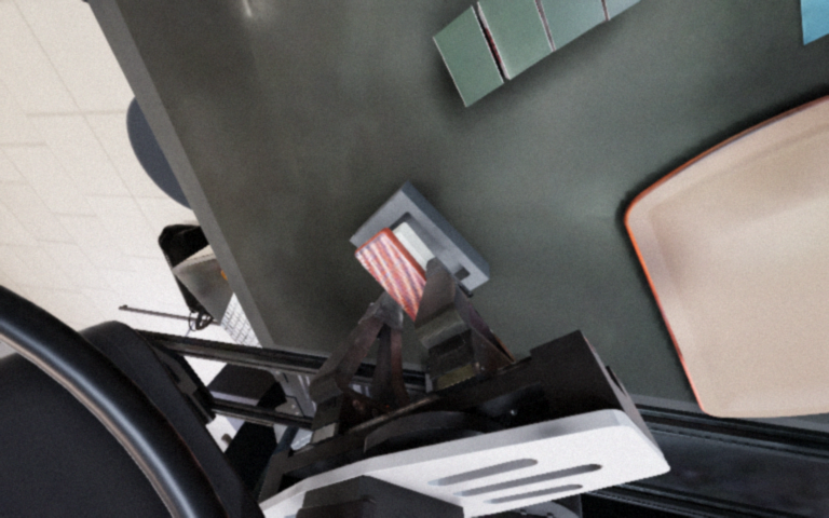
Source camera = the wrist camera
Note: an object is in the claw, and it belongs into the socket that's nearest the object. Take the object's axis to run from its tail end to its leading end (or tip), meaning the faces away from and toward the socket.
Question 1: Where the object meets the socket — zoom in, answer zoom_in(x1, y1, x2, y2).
zoom_in(330, 140, 540, 350)
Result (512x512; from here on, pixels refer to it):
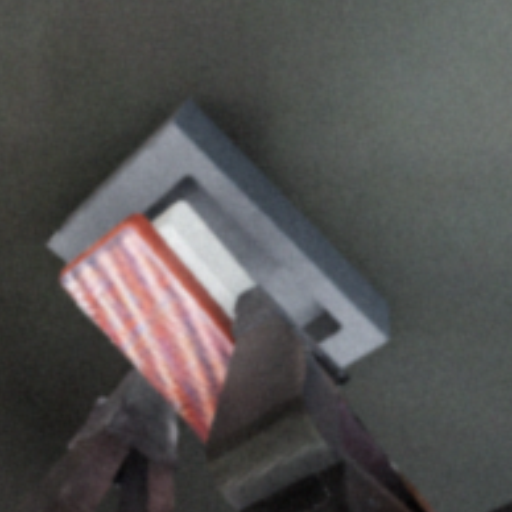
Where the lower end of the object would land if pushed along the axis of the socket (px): [237, 265]

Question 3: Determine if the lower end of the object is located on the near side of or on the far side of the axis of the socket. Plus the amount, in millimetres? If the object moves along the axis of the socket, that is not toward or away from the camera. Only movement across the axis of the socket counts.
Near side, 8.1 mm
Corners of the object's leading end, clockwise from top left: [95, 266], [183, 196], [340, 382], [248, 435]
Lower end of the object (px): [218, 324]
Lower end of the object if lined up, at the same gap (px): [208, 344]
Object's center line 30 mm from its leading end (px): [199, 381]

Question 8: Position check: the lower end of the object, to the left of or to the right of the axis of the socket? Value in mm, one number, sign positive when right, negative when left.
0.8

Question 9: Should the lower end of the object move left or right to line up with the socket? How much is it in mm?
Left, 0.8 mm

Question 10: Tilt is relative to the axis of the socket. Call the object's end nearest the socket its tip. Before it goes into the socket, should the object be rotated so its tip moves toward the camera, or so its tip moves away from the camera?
It should be rotated so its tip moves toward the camera.
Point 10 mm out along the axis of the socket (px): [223, 301]
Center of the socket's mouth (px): [229, 284]

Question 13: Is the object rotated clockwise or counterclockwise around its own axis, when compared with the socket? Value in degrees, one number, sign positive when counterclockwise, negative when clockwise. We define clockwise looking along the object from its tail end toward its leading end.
-4

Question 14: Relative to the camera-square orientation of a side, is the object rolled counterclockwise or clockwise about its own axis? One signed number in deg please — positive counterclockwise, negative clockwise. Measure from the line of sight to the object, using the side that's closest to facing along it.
-34
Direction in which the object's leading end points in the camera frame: [0.17, -0.42, 0.89]
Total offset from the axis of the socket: 8.2 mm
